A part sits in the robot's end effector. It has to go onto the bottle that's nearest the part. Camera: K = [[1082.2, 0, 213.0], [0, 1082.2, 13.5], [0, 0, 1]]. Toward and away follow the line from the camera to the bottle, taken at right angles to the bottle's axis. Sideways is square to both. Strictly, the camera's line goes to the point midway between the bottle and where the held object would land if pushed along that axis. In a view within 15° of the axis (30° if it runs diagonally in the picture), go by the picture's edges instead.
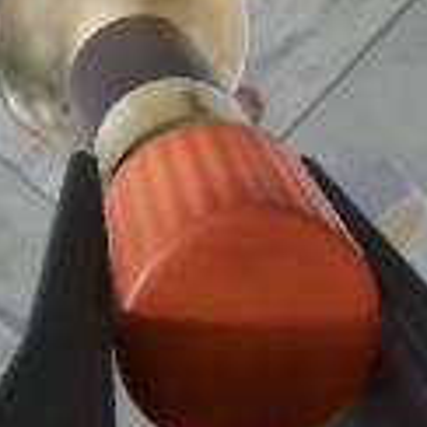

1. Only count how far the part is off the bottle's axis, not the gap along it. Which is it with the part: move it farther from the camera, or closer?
Move it farther from the camera, 2.2 mm.

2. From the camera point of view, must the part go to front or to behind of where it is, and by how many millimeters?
To behind, 2.2 mm
